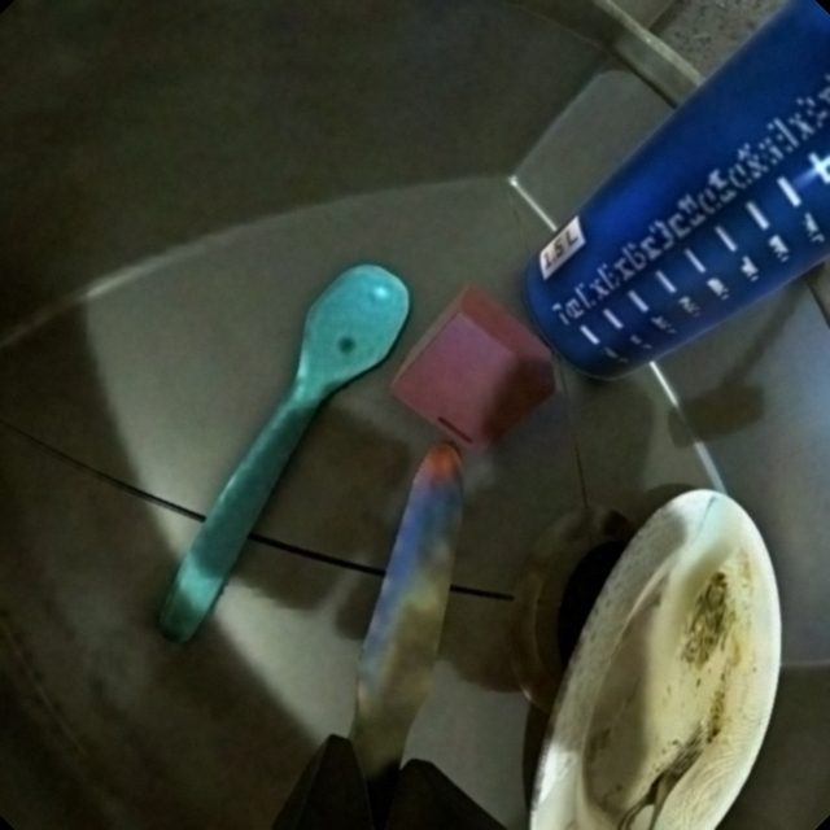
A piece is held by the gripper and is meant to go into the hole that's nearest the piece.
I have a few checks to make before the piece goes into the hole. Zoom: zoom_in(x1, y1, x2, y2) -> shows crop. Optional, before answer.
zoom_in(330, 350, 590, 610)
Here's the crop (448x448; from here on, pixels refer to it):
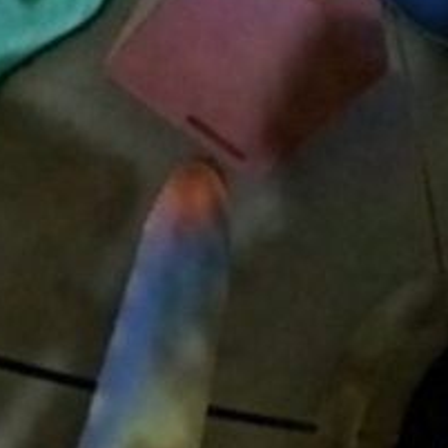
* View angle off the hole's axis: 38.0°
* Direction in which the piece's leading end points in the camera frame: [0.21, -0.57, 0.79]
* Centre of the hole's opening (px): (216, 138)
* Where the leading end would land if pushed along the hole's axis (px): (217, 127)
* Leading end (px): (207, 166)

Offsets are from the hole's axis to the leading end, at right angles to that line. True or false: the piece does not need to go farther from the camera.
False

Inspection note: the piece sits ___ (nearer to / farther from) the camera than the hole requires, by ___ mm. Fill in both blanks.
Nearer to, 3 mm
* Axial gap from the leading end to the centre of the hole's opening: 13 mm
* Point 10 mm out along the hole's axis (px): (209, 168)
